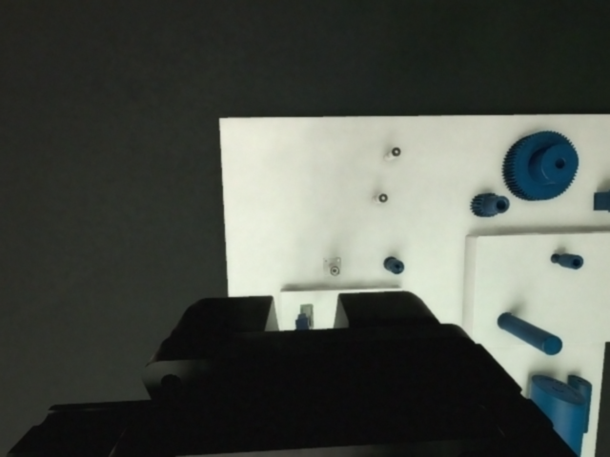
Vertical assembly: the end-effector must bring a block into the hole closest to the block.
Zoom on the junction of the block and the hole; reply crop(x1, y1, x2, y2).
crop(250, 260, 350, 360)
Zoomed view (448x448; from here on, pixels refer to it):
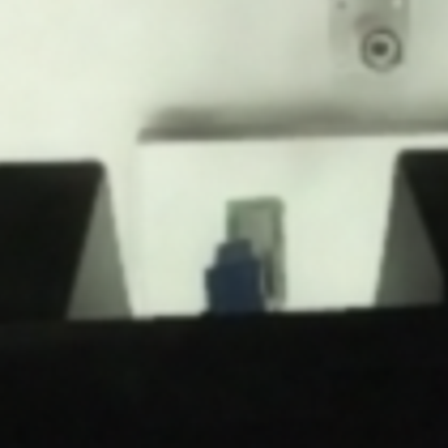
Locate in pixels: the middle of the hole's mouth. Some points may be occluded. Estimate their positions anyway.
(256, 253)
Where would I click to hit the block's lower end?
(241, 290)
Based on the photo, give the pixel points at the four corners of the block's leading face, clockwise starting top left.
(215, 244), (250, 238), (268, 336), (233, 342)
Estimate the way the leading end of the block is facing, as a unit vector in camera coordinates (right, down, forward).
[-0.02, -0.06, 1.00]
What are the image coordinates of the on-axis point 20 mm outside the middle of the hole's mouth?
(260, 306)
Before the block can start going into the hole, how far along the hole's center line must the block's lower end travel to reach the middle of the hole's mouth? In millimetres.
29.8 mm
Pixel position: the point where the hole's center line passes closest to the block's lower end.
(263, 337)
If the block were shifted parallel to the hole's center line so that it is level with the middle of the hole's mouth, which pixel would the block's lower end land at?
(238, 213)
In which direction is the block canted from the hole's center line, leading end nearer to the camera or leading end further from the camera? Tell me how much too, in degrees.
Further, 1°
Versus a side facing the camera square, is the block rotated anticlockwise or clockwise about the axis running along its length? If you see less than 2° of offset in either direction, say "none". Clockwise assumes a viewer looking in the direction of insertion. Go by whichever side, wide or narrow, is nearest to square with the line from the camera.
Anticlockwise
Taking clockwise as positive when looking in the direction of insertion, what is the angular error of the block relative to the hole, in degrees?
-9°
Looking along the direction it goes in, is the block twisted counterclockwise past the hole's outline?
Yes.
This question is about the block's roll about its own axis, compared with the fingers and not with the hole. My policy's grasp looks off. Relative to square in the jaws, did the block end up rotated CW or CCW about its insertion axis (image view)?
CCW
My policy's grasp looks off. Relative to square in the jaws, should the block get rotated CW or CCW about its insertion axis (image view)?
CW
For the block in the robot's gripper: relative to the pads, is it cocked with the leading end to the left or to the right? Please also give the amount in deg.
Can't tell exactly from this view: probably between 19° left and 9° right. A closer look or another angle would help.
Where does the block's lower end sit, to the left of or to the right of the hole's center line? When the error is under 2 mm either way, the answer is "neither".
Left
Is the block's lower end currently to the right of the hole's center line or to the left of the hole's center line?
Left
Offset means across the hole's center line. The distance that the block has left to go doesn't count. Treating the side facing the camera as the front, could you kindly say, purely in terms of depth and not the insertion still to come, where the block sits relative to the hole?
In front of it
